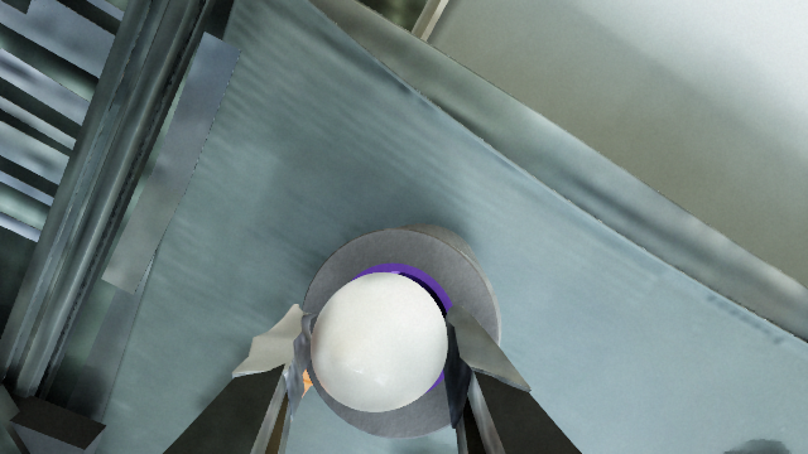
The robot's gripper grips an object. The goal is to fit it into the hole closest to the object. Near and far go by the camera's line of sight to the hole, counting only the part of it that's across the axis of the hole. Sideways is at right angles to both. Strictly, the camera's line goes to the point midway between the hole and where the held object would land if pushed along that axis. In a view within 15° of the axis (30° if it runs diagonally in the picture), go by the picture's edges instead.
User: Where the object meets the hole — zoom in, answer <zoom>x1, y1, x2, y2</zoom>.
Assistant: <zoom>290, 190, 530, 430</zoom>
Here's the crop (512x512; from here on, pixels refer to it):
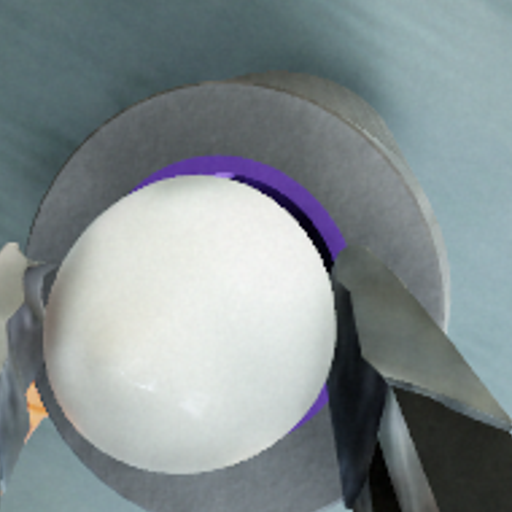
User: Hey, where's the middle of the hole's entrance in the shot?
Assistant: (218, 298)
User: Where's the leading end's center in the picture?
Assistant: (202, 313)
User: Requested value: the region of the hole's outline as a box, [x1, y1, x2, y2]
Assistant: [102, 173, 341, 429]
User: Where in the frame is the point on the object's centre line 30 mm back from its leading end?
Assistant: (124, 359)
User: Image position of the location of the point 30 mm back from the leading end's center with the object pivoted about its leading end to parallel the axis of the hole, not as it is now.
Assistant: (123, 344)
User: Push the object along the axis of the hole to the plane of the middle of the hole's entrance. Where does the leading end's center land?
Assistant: (232, 301)
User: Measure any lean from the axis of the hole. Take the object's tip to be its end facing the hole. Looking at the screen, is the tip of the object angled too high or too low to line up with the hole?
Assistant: Too high
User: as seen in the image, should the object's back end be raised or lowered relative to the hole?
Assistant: it should be raised.
